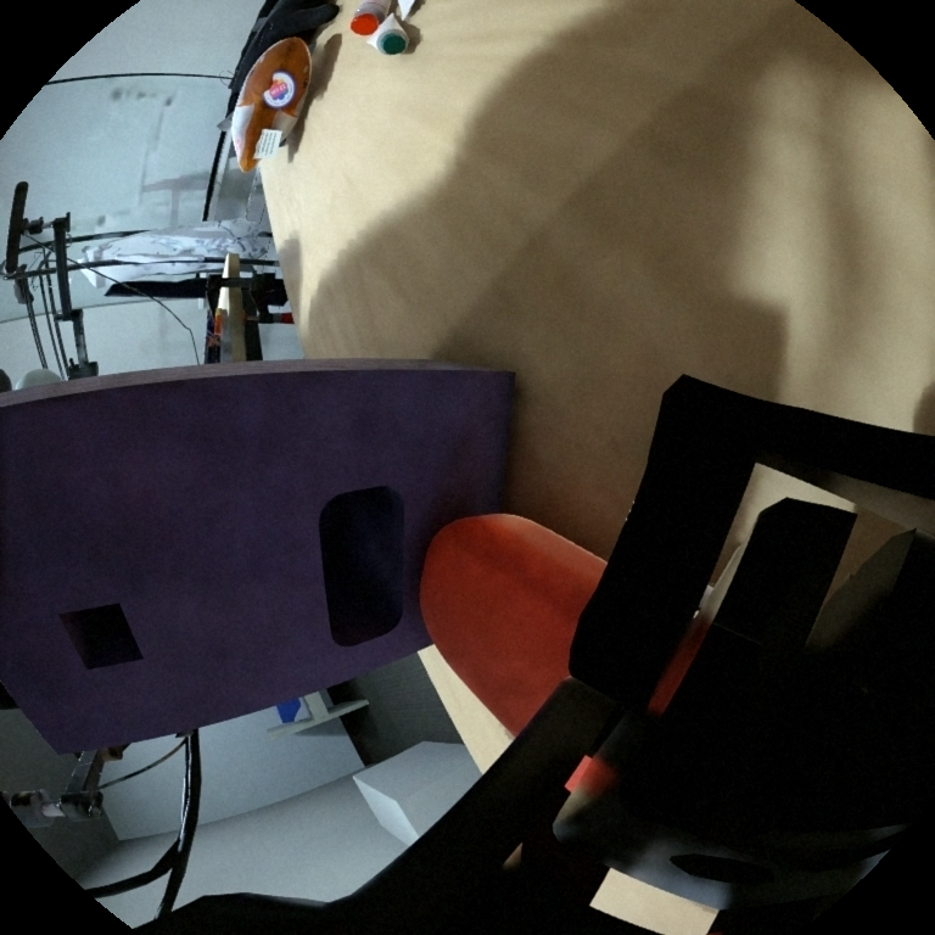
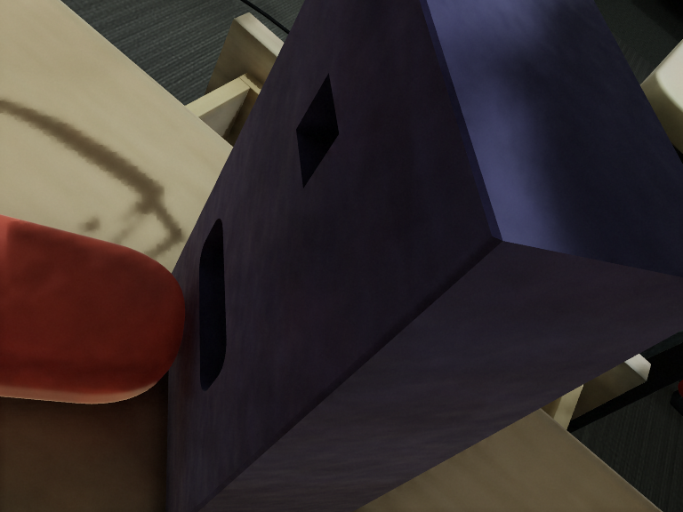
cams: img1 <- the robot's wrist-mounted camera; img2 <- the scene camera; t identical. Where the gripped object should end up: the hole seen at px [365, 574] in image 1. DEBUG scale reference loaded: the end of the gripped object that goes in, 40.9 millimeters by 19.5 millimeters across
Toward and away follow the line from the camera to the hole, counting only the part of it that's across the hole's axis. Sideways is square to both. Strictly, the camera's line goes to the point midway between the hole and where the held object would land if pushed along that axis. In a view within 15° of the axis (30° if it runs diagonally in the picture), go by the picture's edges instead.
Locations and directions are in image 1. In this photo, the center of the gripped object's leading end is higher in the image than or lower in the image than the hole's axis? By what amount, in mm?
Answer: 15.5 mm higher

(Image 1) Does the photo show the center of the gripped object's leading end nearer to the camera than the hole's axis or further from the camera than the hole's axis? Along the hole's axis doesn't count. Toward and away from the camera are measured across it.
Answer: Further

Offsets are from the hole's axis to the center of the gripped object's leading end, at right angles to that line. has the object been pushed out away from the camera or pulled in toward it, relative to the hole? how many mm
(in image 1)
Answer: pushed out away from the camera, 15.2 mm

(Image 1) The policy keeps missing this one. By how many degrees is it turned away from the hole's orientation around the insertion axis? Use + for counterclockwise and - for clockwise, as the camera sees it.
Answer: -7°

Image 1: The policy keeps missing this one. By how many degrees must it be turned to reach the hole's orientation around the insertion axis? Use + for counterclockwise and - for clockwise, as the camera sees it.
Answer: 7°
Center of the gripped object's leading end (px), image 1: x=447, y=561
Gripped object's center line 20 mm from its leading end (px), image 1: x=499, y=606
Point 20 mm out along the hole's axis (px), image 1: x=413, y=624
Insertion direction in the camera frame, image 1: [-0.64, -0.29, 0.71]
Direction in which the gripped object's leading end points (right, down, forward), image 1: [-0.60, -0.36, 0.71]
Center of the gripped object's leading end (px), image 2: x=177, y=334
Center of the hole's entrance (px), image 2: x=211, y=301
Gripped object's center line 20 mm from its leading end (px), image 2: x=98, y=320
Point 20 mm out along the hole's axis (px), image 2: x=125, y=291
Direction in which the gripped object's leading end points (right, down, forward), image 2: [0.88, 0.23, 0.42]
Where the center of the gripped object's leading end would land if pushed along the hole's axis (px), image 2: x=187, y=335
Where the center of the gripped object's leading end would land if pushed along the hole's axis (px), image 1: x=441, y=556
